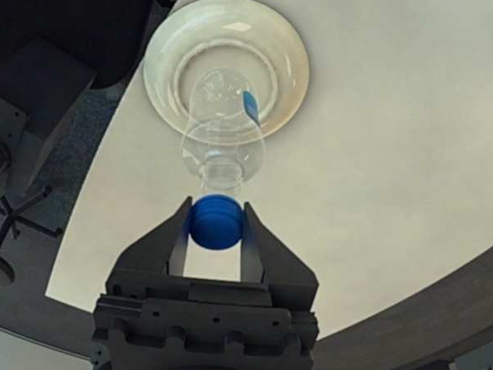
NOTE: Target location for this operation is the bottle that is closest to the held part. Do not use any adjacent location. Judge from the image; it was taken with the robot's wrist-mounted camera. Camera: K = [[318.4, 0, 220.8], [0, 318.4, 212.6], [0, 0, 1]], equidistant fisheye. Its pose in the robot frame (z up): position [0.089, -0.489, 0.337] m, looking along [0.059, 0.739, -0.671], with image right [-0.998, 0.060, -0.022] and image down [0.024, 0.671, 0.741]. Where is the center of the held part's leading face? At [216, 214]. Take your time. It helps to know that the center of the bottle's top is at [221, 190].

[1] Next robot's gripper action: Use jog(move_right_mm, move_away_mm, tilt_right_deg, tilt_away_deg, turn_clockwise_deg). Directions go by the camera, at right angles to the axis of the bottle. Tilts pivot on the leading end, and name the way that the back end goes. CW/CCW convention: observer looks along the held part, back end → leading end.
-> jog(2.3, 1.7, 0, 4, 0)
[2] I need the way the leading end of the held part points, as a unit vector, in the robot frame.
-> [0.01, 0.08, -1.00]
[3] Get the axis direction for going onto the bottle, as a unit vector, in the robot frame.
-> [0.00, 0.00, -1.00]
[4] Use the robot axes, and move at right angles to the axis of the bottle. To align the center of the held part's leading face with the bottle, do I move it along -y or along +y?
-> +y
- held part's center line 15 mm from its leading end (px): [216, 232]
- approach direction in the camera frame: [0.02, -0.74, 0.67]
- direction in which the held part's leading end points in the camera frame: [0.02, -0.69, 0.73]
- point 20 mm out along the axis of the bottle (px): [220, 212]
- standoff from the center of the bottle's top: 23.0 mm
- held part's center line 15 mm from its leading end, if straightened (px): [215, 233]
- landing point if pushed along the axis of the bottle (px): [217, 188]
